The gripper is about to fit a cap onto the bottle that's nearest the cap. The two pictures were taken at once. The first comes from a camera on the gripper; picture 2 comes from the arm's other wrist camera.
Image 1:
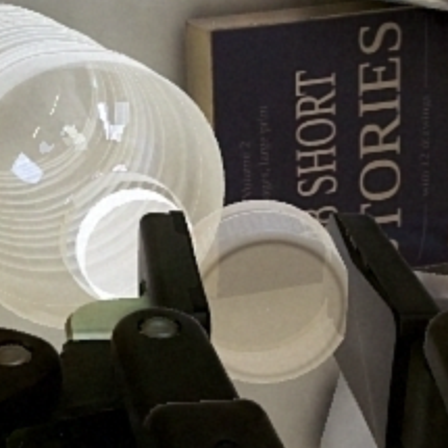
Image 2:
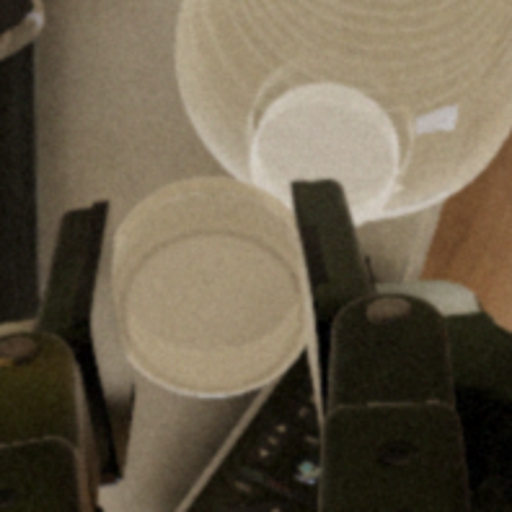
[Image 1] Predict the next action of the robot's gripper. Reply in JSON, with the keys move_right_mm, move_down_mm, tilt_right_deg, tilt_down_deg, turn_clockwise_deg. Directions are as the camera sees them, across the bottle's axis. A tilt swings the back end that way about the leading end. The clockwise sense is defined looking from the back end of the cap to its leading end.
{"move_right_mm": -12.6, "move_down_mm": 3.1, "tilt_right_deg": 12, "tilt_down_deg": -5, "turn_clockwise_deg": 0}
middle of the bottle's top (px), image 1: [141, 255]
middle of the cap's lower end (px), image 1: [254, 278]
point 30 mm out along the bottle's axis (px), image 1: [195, 318]
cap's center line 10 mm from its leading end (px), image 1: [266, 306]
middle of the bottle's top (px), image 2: [322, 168]
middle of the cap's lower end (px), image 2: [211, 271]
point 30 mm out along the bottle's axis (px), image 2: [294, 282]
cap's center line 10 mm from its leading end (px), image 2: [212, 307]
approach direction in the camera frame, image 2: [0.23, -0.57, 0.79]
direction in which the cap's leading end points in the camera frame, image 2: [0.03, -0.49, 0.87]
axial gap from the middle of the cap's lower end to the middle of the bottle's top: 23.0 mm
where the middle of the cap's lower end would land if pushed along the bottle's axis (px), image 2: [240, 187]
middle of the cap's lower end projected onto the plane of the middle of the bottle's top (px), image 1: [206, 234]
